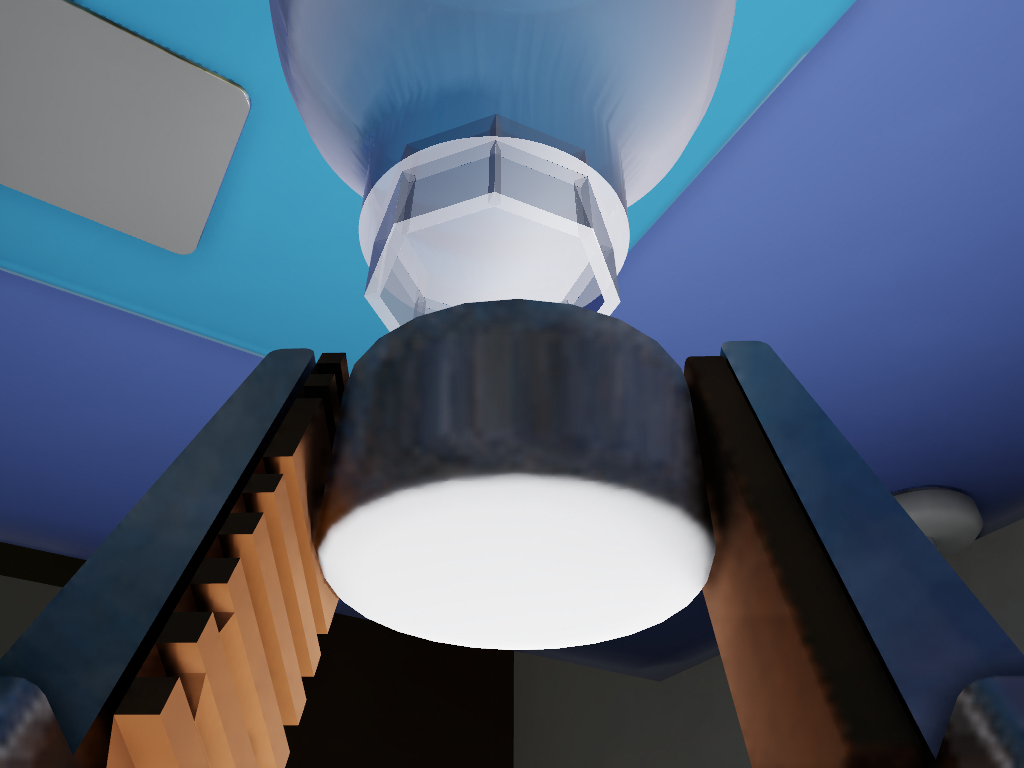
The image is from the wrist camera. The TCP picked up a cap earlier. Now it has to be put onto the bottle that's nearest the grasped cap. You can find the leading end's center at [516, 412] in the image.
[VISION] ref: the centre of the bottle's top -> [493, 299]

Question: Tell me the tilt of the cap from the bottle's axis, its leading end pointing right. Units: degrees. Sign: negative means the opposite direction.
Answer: 0
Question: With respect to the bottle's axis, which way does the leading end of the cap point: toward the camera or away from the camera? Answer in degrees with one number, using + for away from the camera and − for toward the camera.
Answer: -1
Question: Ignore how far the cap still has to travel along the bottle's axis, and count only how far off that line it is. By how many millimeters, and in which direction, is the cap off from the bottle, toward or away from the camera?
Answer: 2 mm away from the camera
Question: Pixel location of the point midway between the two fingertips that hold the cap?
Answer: [517, 426]
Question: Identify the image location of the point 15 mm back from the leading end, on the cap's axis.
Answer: [515, 571]
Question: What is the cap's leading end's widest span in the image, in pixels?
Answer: 345 px
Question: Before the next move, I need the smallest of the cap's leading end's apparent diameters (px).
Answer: 210 px
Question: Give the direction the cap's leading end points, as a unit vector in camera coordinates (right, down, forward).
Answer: [0.01, -0.78, 0.63]
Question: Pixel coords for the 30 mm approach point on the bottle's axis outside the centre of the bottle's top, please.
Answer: [484, 594]
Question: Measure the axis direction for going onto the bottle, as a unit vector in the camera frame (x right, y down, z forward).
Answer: [0.00, -0.77, 0.63]
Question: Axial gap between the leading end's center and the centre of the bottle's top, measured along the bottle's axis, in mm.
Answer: 12 mm
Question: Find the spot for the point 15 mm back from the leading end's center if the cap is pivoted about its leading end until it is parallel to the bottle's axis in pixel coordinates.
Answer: [516, 570]
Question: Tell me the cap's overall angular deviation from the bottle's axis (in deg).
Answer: 1 degree
